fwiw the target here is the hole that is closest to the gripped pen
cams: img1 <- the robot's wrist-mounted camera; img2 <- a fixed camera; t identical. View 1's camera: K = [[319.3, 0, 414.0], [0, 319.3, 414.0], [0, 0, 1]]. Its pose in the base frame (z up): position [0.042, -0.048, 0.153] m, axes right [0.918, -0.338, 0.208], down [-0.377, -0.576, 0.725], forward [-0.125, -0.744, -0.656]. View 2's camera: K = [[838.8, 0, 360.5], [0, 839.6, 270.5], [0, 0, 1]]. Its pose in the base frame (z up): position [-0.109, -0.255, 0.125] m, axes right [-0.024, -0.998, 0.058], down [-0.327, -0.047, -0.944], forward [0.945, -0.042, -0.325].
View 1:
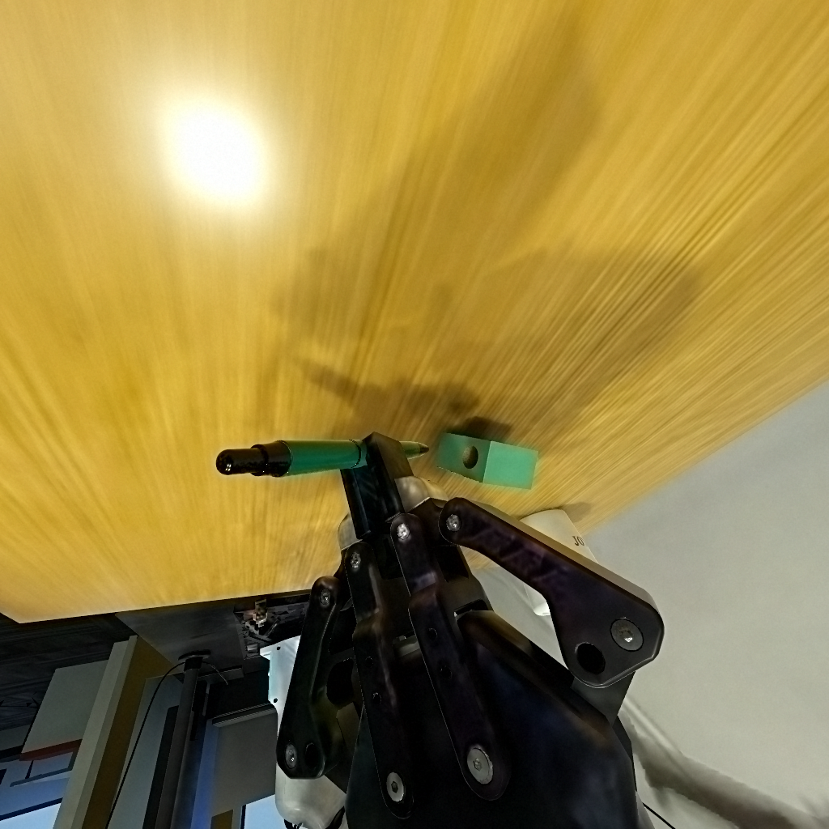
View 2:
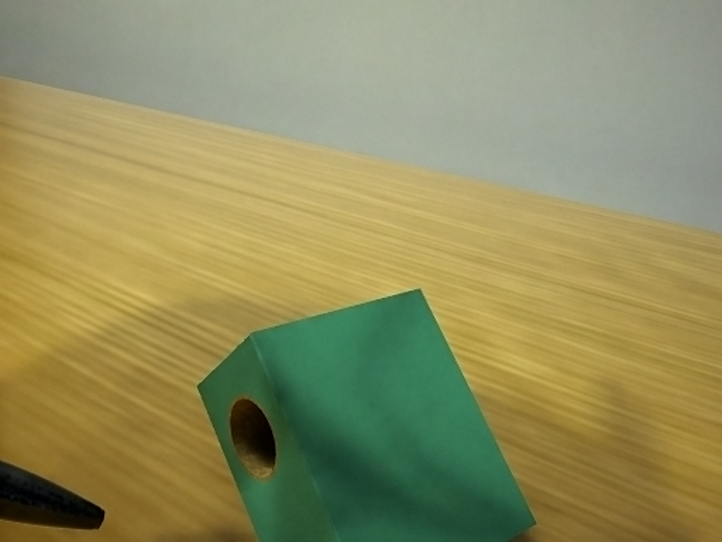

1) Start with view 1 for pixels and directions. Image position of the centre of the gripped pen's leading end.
(427, 448)
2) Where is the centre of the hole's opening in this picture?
(470, 457)
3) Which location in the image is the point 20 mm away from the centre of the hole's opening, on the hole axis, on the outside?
(447, 452)
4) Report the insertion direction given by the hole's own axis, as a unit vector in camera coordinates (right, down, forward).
[0.85, 0.20, 0.49]
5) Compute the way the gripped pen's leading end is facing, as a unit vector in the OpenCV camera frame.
[0.41, 0.07, 0.91]
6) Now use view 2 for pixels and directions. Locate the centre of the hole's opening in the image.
(252, 438)
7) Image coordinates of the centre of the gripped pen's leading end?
(103, 520)
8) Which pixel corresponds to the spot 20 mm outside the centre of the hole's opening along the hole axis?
(161, 470)
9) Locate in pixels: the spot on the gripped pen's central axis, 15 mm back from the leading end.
(17, 495)
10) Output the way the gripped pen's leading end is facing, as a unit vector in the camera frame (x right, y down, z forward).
[0.82, 0.40, 0.40]
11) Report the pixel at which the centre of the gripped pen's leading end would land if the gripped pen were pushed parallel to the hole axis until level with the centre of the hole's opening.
(261, 460)
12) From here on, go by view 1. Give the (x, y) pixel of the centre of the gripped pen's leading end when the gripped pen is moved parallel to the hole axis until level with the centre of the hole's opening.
(465, 455)
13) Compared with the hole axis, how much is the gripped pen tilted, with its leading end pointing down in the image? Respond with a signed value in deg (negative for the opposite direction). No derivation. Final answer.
-5
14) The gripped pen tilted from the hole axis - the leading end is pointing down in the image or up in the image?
Up
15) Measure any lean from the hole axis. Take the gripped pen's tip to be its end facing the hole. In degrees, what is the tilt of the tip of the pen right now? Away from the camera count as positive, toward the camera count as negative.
+36°
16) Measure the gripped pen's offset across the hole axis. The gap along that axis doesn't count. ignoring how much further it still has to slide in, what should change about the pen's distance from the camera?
make it closer
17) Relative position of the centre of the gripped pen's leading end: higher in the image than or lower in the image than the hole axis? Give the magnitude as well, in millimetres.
0 mm
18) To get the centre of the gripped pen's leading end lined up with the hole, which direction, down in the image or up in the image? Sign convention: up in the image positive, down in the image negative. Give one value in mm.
0
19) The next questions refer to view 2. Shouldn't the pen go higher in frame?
Yes
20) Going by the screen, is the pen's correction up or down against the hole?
The correction is up on the screen.
